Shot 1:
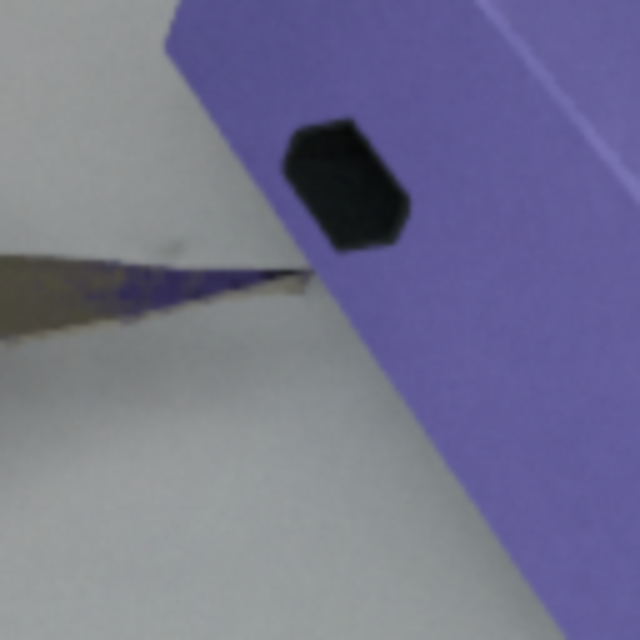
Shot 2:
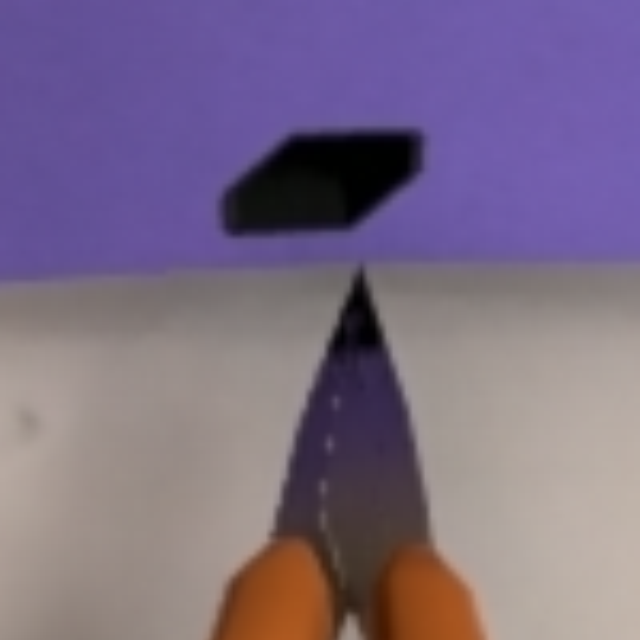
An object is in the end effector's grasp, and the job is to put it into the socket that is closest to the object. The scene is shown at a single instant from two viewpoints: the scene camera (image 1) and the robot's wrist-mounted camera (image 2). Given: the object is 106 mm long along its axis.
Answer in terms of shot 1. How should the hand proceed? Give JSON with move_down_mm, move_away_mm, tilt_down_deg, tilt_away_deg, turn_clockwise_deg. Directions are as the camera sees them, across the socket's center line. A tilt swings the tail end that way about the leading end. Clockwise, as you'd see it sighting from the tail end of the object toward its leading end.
{"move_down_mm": -5.6, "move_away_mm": -2.7, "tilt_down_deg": 4, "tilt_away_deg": -4, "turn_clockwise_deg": 0}
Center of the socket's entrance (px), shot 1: (344, 185)
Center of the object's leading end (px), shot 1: (308, 280)
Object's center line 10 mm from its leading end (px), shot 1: (159, 289)
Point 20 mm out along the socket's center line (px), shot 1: (47, 217)
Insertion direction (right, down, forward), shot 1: [0.73, -0.07, 0.68]
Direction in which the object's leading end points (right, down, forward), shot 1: [0.78, -0.01, 0.62]
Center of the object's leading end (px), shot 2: (357, 268)
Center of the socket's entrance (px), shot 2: (321, 182)
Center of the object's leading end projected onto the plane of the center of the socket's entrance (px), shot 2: (355, 252)
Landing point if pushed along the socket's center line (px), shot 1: (331, 277)

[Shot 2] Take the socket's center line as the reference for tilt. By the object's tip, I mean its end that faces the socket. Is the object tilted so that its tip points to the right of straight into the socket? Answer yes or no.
yes

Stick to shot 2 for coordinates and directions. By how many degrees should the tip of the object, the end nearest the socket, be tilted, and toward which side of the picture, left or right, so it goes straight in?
5.9° to the left
